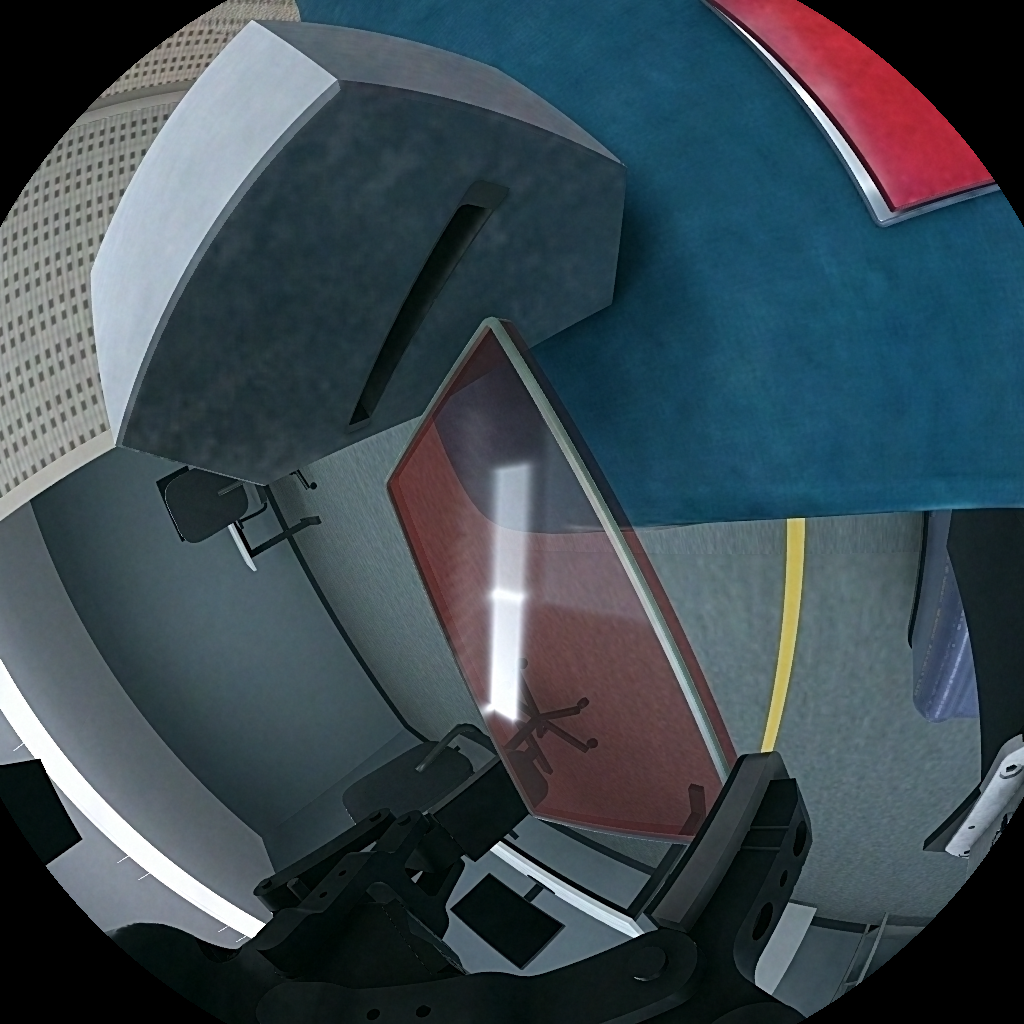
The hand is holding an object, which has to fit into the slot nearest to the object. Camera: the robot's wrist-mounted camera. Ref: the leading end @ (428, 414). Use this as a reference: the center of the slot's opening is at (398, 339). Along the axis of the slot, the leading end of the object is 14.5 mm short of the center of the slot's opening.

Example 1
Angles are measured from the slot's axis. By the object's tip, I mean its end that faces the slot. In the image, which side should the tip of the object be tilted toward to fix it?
Left
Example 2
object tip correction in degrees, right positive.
-8
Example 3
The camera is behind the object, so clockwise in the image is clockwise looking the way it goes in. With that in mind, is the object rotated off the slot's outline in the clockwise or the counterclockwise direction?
It's rotated off in the clockwise direction.
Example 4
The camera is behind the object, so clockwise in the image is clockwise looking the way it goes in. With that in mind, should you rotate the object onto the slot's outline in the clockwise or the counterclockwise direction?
Rotate it in the counterclockwise direction.
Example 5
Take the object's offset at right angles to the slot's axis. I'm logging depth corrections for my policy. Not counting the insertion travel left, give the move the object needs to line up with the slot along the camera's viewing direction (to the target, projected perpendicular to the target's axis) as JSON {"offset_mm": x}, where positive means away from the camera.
{"offset_mm": -20}
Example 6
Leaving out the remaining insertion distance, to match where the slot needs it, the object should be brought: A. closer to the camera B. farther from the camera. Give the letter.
A
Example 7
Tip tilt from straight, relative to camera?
14° away from the camera.
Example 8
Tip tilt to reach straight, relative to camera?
14° toward the camera.
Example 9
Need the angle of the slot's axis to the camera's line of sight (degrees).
62
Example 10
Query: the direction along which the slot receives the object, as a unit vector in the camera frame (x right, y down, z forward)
[-0.55, -0.84, -0.03]
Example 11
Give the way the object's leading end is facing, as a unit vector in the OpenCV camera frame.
[-0.42, -0.88, 0.21]
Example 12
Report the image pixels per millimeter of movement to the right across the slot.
4.2
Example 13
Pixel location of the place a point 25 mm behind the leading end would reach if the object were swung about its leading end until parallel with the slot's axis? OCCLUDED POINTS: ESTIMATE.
(478, 490)
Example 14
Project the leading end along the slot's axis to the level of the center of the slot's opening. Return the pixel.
(402, 374)
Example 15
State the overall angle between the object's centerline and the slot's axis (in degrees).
16
